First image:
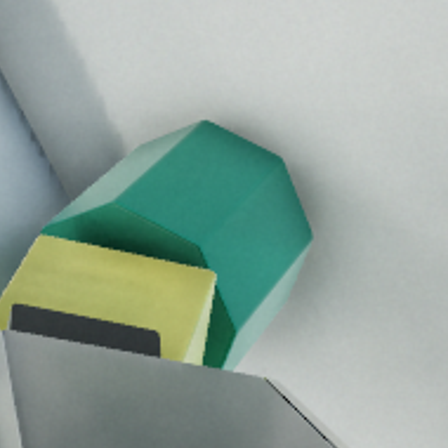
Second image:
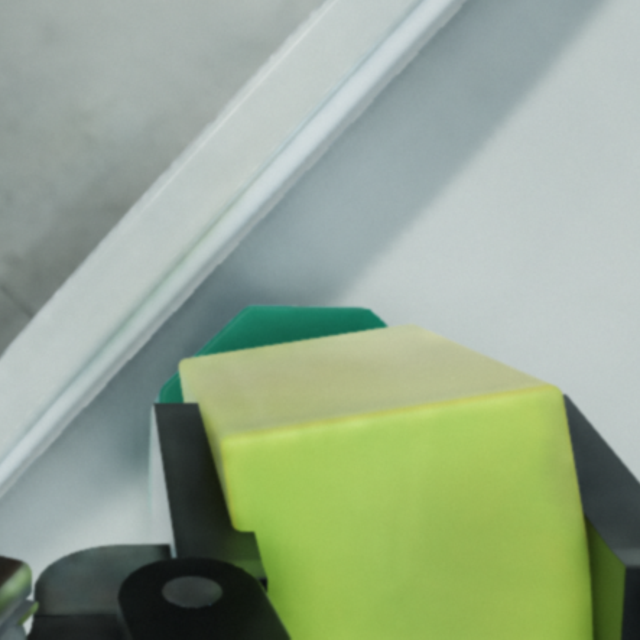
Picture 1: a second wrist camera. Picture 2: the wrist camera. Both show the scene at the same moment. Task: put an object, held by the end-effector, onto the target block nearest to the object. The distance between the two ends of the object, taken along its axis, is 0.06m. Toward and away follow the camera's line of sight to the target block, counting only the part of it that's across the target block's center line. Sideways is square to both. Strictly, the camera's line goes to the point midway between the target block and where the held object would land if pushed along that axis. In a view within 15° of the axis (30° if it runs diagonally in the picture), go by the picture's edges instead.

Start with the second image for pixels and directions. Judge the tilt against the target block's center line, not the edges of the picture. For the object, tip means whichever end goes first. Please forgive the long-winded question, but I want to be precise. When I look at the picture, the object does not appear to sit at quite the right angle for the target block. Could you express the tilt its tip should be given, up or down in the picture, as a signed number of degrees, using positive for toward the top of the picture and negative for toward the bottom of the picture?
-11°
